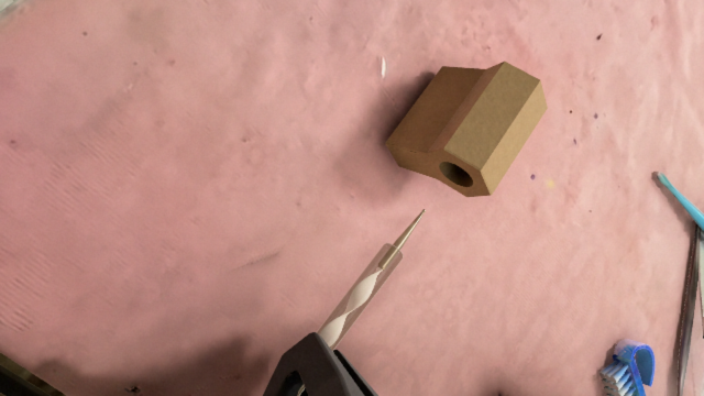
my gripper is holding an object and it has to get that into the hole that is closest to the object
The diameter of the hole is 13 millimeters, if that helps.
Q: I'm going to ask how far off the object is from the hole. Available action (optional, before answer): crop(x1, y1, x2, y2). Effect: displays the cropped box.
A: crop(330, 110, 500, 280)
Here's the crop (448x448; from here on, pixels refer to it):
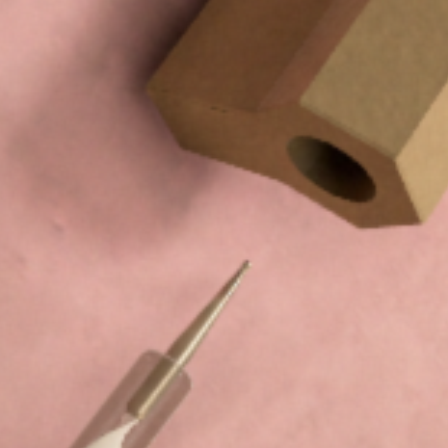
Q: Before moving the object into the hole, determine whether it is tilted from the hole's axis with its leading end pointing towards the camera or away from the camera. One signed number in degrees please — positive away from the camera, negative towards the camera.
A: -5
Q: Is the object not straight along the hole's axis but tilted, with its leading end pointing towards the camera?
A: Yes
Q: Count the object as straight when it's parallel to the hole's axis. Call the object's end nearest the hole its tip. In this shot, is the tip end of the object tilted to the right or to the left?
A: It's tilted to the right.
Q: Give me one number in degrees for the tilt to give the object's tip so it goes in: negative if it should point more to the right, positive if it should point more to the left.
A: +3°
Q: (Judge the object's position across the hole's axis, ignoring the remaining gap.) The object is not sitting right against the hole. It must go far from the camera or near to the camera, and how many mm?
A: Near to the camera, by 3.8 mm.
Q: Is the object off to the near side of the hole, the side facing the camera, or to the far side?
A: far
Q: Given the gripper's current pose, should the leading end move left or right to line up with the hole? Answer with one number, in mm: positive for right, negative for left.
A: 1.9
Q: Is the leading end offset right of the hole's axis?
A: No
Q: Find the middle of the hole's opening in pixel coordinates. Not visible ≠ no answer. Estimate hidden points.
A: (330, 169)
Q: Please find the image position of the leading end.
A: (249, 262)
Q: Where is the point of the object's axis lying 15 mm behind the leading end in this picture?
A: (179, 354)
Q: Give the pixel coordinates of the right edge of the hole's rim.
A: (374, 198)
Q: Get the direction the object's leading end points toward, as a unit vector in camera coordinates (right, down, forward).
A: [0.61, -0.77, 0.19]
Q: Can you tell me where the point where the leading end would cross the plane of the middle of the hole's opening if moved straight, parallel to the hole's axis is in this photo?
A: (311, 171)
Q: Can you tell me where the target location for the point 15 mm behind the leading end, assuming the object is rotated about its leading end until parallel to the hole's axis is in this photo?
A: (185, 355)
